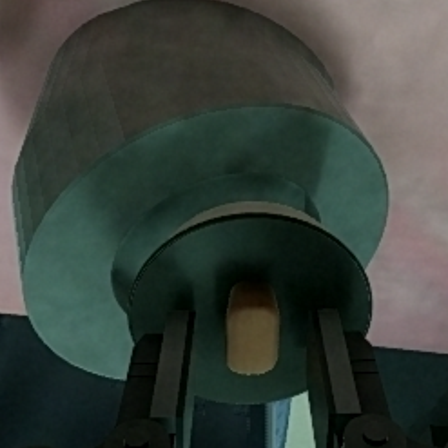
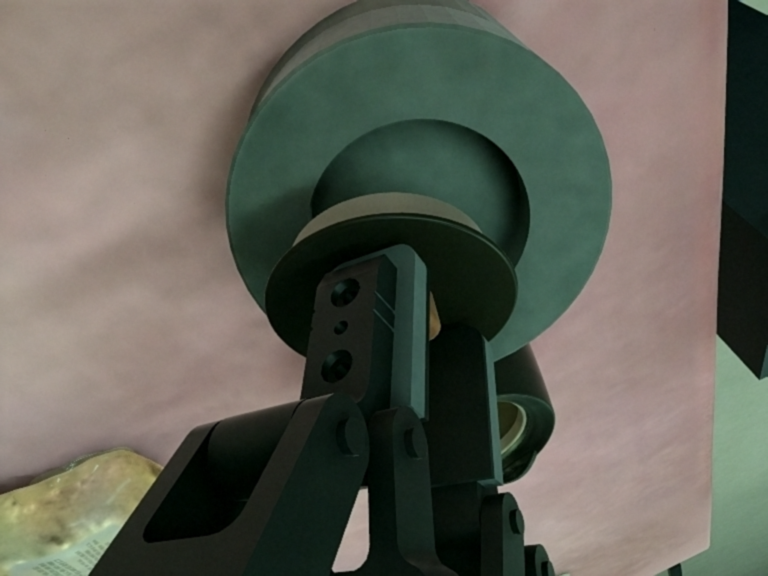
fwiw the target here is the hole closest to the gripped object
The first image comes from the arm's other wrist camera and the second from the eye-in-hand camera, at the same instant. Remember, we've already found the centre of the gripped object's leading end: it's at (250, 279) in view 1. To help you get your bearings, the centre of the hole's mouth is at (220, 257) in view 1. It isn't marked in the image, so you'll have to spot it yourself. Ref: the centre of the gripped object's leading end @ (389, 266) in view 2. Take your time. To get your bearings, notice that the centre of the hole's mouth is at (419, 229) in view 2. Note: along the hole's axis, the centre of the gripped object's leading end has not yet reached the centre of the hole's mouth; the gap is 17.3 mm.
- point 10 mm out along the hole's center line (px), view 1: (231, 283)
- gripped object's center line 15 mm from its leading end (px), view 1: (251, 320)
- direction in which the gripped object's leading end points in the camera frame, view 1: [-0.08, -0.43, 0.90]
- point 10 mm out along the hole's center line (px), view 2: (421, 246)
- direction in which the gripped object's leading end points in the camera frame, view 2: [-0.05, -0.77, 0.64]
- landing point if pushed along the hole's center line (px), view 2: (387, 236)
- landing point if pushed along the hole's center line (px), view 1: (231, 233)
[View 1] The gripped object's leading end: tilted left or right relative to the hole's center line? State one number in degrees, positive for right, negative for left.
14
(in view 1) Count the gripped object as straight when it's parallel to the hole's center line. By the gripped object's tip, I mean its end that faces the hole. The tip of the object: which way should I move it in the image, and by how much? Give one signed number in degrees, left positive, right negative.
14°
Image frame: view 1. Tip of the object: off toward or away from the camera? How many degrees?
Away, 13°
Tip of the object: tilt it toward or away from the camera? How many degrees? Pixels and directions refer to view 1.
Toward, 13°
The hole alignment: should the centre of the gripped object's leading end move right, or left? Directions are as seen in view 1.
left
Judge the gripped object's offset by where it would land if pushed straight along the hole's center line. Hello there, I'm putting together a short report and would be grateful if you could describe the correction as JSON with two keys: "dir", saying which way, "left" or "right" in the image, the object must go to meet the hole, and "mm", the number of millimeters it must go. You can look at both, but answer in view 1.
{"dir": "left", "mm": 5.2}
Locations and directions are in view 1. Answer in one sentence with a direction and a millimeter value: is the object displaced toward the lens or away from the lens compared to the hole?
It is displaced 7.3 mm toward the lens.
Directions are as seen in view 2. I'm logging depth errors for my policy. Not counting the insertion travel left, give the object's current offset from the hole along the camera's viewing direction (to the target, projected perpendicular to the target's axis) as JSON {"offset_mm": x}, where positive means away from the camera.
{"offset_mm": 0.9}
